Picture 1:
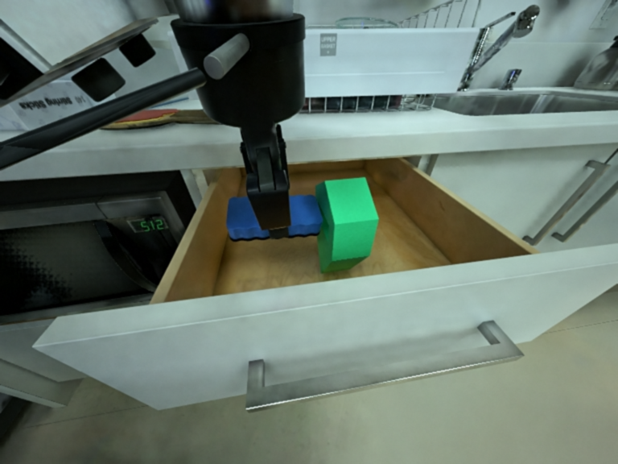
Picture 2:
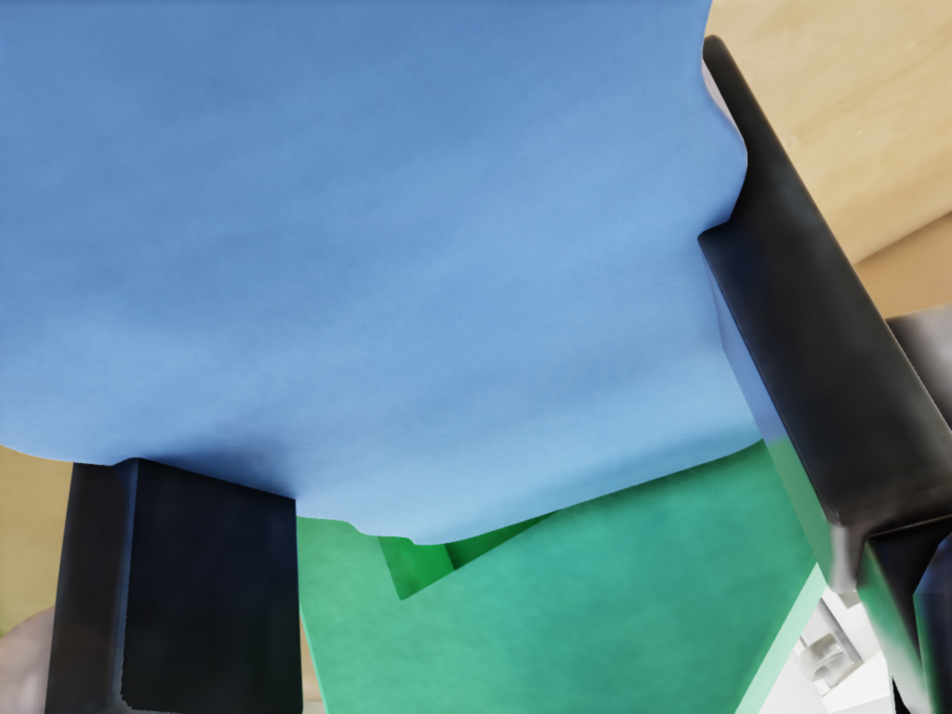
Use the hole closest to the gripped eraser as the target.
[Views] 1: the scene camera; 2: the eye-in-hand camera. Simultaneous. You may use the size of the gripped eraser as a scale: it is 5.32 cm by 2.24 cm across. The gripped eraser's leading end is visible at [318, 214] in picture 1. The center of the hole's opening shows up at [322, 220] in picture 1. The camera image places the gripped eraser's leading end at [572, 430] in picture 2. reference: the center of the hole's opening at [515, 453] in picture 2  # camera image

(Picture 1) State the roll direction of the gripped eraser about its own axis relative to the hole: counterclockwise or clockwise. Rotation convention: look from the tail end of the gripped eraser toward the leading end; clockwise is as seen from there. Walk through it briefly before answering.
Across its leading end, its midline runs from [314, 202] to [322, 227]
Matched to the hole, that would run from [314, 205] to [322, 224]
So it's rolled about 12° clockwise
Answer: clockwise

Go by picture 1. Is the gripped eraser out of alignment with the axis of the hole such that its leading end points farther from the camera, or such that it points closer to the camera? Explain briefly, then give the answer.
If it were straight, the gripped eraser would be seen about 79° from end-on
It's seen about 75° from end-on
Its tail end leans 79 - 75 = 4° closer to the camera, so its leading end points farther from the camera
Answer: farther

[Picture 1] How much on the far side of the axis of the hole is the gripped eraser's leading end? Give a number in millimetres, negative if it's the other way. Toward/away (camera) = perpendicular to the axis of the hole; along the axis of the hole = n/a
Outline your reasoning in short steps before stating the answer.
Picture 1: leading end at [318, 214], hole at [322, 220]
Picture 2: leading end at [572, 430], hole at [515, 453]
Let g be the gap along the axis, d the offset away from picture 1's camera, and s the offset downward in picture 1
s ≈ -8.2 mm
In picture 1 it looks 4.7 mm out along the axis: 0.98 g + 0.21 d = 4.7
In picture 2 it looks -8.4 mm across the axis (down is positive): -0.97 d + 0.24 s = -8.4
Solving: g = 3.4 mm, d = 6.6 mm
Answer: 6.6

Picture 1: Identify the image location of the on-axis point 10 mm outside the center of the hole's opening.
[314, 221]

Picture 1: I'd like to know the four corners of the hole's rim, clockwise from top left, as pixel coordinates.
[318, 201], [328, 225], [327, 242], [317, 216]

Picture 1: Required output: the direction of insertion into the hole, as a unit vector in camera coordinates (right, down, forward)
[0.98, -0.12, 0.14]

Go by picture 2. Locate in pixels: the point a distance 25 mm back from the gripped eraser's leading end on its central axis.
[520, 381]

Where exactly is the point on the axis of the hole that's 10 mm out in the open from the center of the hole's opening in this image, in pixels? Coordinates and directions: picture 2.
[492, 434]

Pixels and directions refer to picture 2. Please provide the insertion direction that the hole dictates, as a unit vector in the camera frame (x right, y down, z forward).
[0.39, 0.40, 0.83]

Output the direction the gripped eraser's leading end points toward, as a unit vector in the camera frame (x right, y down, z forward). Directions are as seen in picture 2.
[0.37, 0.33, 0.87]

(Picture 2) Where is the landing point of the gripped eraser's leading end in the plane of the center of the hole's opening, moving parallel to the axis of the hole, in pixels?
[578, 437]

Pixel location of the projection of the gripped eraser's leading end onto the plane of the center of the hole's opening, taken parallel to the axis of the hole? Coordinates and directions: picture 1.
[320, 214]

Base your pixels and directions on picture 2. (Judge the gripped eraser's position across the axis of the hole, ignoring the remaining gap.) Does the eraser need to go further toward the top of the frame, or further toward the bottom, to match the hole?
Further toward the bottom

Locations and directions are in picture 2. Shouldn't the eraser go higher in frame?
No
